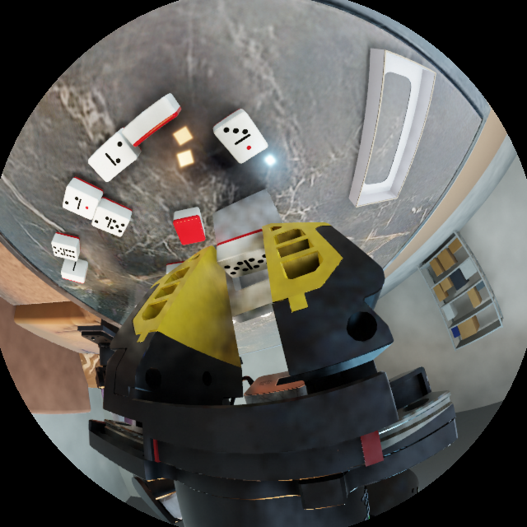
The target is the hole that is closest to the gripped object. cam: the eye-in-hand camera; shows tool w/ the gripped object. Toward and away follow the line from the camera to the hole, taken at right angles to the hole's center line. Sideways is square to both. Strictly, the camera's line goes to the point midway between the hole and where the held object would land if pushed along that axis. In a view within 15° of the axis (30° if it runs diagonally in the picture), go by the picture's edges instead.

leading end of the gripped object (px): (253, 263)
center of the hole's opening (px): (257, 268)
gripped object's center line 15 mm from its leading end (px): (244, 251)
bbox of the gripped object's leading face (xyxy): [231, 248, 278, 279]
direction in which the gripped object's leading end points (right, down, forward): [0.29, 0.46, 0.84]
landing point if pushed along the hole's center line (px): (253, 264)
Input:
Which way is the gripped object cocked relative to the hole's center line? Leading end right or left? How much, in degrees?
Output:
2° left
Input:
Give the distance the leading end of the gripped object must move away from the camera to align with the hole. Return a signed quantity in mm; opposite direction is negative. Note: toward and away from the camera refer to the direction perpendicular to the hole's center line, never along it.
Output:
-3.9
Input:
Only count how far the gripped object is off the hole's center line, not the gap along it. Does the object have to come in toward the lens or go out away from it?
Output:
in
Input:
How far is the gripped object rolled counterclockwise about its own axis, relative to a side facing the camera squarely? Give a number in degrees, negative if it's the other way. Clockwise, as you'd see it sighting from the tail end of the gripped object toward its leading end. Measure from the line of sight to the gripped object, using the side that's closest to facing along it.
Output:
-23
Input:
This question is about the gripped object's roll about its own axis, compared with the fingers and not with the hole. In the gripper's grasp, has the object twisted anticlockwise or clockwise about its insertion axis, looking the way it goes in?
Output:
Clockwise
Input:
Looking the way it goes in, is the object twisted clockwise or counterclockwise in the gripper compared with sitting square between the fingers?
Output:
It's twisted clockwise in the gripper.
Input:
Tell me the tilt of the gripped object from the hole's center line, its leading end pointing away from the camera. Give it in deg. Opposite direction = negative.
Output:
-1
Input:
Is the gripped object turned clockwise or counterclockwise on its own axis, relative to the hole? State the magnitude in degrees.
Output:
7° clockwise
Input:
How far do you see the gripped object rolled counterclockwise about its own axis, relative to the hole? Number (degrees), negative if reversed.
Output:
-7
